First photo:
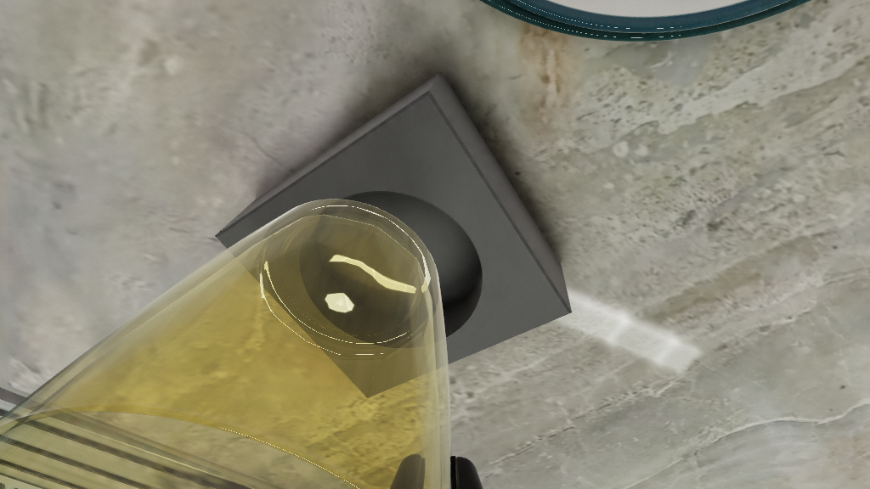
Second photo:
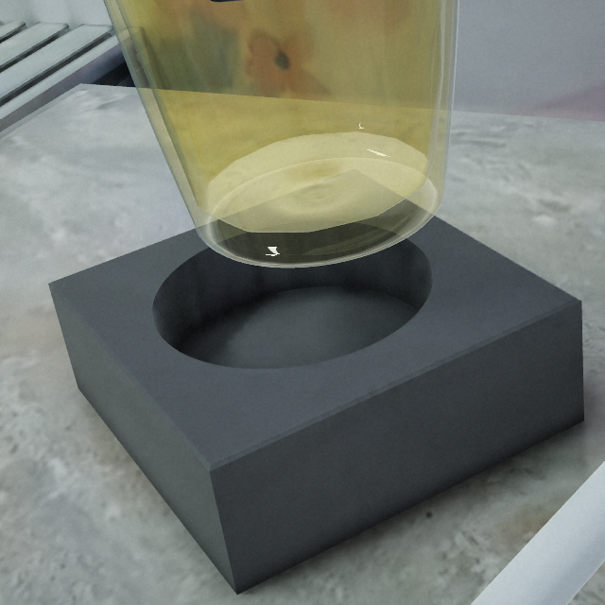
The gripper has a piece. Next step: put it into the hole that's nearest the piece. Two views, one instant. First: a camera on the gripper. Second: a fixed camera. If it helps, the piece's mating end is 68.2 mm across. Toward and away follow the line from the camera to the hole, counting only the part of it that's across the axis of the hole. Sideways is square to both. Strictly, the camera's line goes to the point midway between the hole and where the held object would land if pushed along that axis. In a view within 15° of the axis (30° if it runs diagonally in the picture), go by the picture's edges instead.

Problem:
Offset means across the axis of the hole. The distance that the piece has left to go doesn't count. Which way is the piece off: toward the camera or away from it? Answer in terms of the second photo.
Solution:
Away from the camera, 9 mm.
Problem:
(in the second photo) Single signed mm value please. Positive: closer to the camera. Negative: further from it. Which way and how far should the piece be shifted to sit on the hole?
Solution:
9
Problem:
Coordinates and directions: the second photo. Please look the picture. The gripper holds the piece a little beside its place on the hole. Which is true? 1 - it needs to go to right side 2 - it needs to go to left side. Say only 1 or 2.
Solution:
2
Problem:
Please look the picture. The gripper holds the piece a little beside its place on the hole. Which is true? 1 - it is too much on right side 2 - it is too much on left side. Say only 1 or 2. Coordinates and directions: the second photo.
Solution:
1
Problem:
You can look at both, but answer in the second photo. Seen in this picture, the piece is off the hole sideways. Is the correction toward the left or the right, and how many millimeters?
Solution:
Toward the left, 10 mm
